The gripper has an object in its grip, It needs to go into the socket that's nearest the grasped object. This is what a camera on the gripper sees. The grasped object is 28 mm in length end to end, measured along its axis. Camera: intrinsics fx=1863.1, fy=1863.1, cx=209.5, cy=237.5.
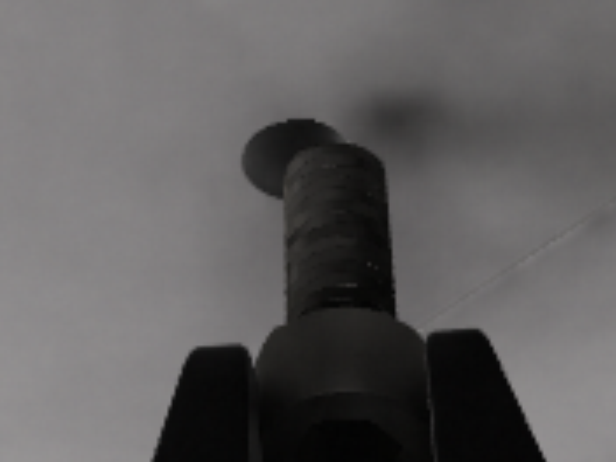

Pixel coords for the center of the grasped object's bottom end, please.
(334, 175)
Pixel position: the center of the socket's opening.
(297, 161)
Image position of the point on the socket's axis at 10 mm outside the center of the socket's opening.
(299, 246)
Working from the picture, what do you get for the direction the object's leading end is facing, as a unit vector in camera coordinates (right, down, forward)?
[0.02, -0.70, 0.72]
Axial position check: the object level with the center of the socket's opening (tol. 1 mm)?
No
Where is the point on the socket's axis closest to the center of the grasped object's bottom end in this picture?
(298, 207)
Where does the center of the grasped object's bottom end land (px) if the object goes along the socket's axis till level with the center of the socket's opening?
(332, 129)
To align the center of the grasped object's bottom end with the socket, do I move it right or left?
Left
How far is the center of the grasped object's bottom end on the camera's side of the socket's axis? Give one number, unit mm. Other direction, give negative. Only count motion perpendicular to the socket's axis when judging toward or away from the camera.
3
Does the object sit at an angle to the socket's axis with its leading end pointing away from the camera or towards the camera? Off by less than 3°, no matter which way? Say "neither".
neither
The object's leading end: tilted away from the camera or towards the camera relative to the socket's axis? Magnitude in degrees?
Away, 0.8°
